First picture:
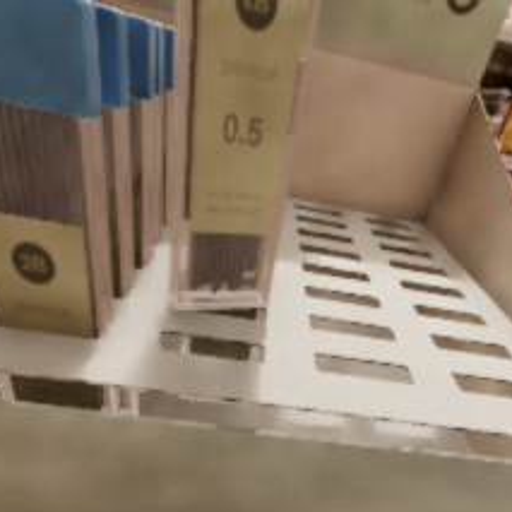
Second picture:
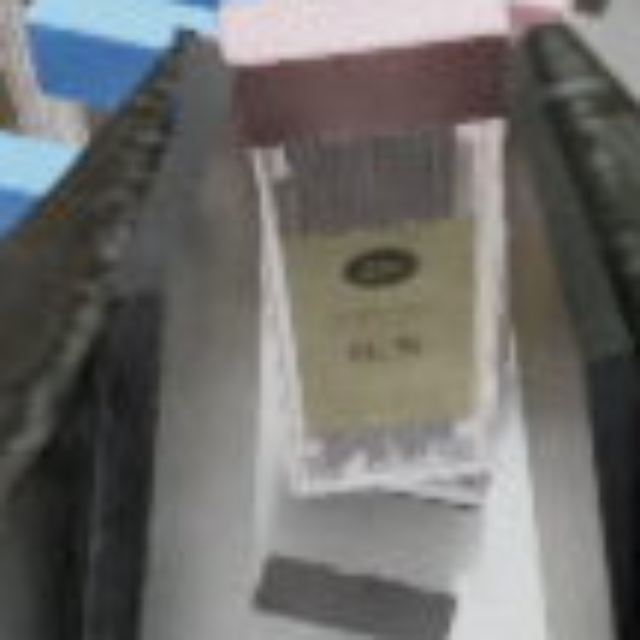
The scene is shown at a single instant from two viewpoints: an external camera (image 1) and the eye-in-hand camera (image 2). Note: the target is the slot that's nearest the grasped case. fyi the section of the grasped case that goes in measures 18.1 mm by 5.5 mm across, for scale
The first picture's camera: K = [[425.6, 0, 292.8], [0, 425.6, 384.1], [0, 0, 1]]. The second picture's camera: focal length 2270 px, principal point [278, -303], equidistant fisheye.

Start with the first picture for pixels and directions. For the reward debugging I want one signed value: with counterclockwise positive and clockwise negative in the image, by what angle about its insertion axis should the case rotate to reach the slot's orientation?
-21.4°
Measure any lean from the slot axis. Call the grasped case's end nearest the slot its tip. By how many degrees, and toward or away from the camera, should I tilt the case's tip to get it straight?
1.7 degrees, toward the camera.
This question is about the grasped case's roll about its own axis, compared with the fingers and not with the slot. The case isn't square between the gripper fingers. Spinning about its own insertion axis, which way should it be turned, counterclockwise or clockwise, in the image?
clockwise
